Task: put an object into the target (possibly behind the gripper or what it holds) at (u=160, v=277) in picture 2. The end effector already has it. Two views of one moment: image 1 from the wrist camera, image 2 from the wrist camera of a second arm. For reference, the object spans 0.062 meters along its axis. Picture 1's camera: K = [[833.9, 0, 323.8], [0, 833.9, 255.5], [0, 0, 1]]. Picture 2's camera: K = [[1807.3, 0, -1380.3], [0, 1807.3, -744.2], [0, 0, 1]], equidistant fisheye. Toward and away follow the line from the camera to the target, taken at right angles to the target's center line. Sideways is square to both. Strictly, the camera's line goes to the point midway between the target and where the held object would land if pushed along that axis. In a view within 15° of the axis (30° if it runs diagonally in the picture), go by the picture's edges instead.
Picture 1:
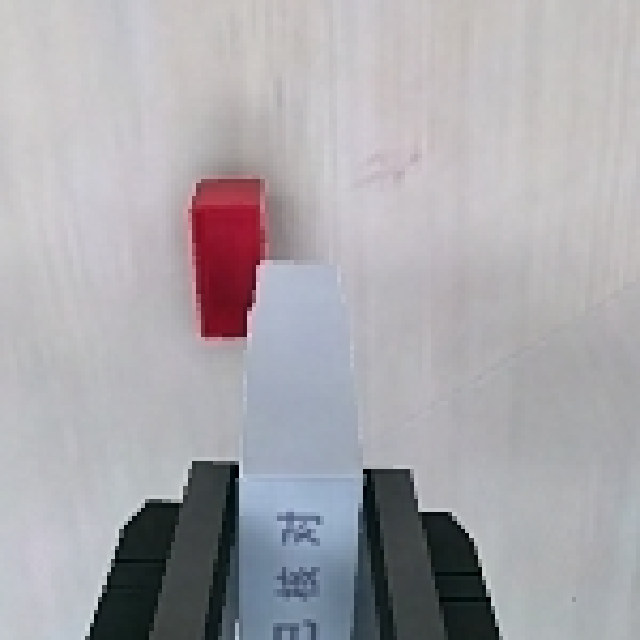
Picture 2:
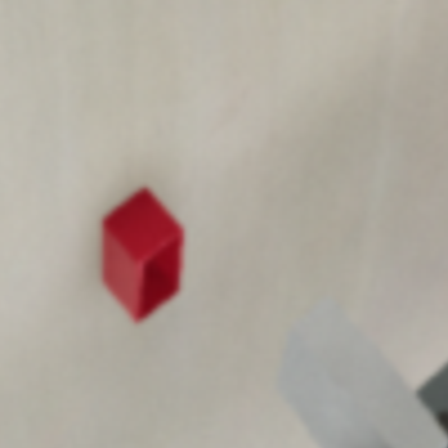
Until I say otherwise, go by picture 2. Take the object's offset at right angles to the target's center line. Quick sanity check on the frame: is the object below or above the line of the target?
Above
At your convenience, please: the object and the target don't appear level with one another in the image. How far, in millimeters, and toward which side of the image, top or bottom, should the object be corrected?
Toward the bottom, 18.2 mm
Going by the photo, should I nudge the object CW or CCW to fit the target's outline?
Nudge it 3.3° CCW.
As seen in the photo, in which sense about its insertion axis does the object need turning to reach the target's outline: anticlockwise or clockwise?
anticlockwise
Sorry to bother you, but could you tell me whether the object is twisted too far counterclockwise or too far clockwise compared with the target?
Clockwise
